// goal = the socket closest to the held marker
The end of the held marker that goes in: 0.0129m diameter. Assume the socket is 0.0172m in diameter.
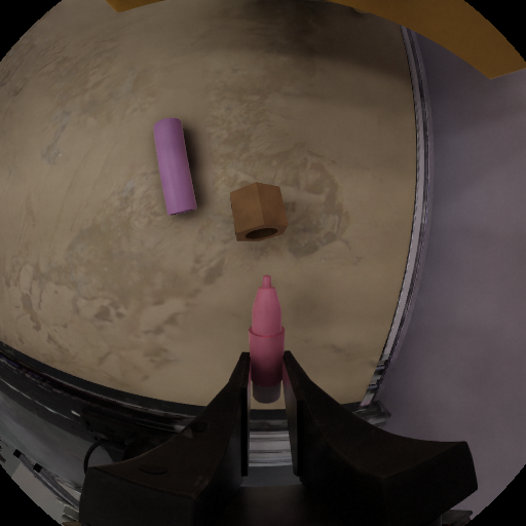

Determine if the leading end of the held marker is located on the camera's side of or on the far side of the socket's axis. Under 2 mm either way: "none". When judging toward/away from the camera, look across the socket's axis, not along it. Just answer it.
Far side

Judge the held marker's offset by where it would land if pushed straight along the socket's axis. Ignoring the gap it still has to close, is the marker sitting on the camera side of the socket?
No

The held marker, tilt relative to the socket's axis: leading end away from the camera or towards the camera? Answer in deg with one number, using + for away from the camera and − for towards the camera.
-15

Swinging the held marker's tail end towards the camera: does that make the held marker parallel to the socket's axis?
Yes
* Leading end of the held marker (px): (266, 274)
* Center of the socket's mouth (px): (261, 233)
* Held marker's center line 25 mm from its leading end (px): (266, 319)
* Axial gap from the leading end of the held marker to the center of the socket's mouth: 0.0206 m
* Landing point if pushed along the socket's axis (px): (259, 236)
